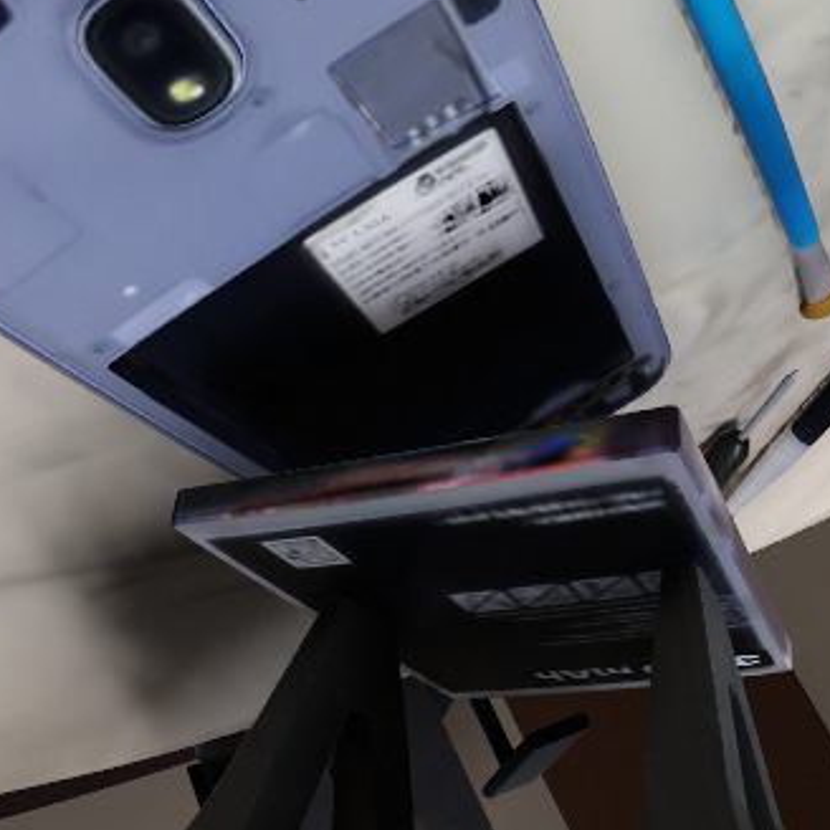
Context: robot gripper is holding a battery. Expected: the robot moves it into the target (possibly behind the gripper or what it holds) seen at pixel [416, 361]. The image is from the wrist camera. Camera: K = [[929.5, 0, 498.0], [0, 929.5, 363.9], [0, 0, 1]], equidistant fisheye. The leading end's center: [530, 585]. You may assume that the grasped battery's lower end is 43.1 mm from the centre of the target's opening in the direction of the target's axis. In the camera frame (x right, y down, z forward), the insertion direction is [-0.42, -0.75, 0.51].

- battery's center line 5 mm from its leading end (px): [528, 618]
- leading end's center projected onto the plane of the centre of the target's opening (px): [414, 355]
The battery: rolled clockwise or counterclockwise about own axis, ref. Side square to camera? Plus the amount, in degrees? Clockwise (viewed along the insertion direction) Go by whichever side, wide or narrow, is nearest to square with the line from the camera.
counterclockwise, 23.0 deg
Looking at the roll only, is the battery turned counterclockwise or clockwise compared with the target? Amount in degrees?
counterclockwise, 3.4 deg
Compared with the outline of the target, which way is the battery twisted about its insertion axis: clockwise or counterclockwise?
It's twisted counterclockwise.
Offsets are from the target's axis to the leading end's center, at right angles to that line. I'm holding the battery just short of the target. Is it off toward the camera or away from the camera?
It's off toward the camera.
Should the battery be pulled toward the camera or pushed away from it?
pushed
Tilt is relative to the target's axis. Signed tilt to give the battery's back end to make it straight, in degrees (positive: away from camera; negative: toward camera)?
+6.5°
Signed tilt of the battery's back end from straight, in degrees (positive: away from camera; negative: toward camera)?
-6.5°
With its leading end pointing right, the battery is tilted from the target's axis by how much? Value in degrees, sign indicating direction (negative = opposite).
27.2
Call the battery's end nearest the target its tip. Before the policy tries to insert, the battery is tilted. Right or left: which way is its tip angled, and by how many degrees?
Right, 27.2 degrees
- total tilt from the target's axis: 27.9 deg
